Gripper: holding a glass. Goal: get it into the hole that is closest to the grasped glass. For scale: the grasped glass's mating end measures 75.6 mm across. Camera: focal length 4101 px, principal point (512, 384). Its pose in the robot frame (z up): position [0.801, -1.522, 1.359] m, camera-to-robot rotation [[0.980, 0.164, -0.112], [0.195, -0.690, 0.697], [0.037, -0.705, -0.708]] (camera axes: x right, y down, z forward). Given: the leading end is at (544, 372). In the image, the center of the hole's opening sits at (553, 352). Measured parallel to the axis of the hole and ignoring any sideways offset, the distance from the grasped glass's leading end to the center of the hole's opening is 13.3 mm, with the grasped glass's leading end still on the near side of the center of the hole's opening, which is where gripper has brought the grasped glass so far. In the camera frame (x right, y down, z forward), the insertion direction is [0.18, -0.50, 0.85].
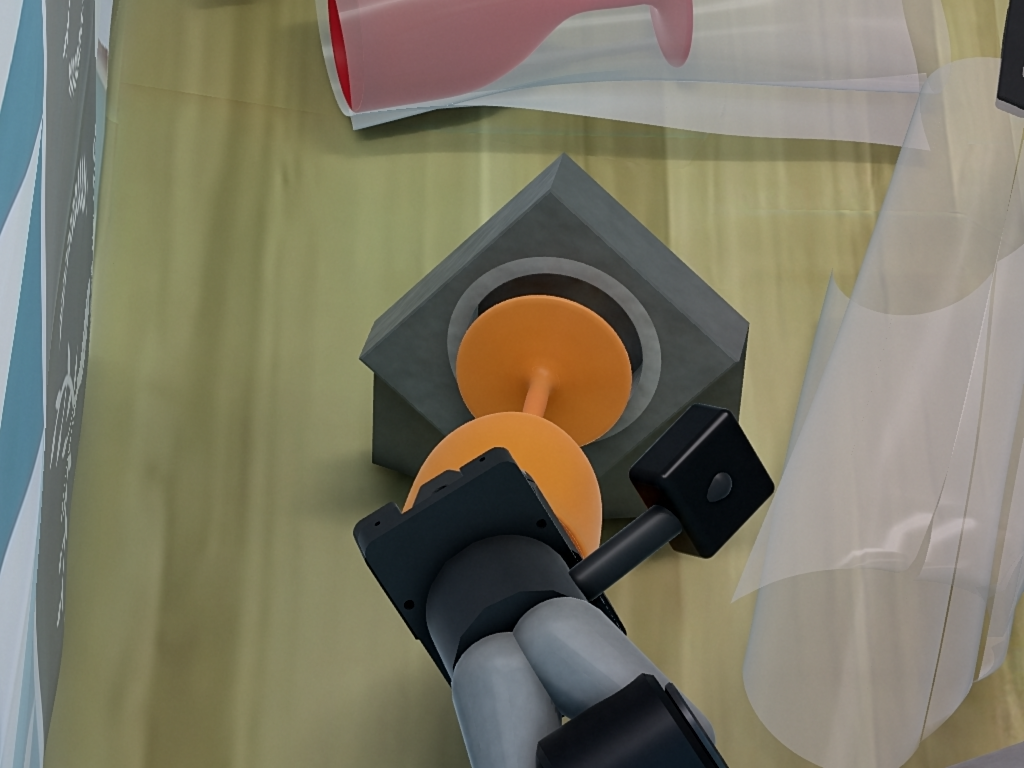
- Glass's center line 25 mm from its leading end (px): (536, 400)
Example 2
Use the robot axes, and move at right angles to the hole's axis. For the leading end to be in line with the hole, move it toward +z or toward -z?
+z
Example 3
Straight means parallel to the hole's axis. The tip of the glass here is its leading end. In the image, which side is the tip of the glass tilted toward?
Left
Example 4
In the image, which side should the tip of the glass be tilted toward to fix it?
Right
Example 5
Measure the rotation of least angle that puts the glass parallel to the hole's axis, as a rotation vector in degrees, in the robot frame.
[2, -1, -2]
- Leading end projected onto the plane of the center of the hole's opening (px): (549, 357)
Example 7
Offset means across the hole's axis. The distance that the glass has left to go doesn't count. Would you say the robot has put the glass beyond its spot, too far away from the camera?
Yes
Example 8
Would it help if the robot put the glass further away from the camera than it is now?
No
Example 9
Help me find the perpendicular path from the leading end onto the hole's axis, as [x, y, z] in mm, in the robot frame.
[1.6, 0.6, 2.6]
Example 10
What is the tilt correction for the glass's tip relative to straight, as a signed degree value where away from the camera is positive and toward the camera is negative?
-2°
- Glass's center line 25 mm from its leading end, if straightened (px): (533, 401)
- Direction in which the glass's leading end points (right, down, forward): [0.14, -0.48, 0.87]
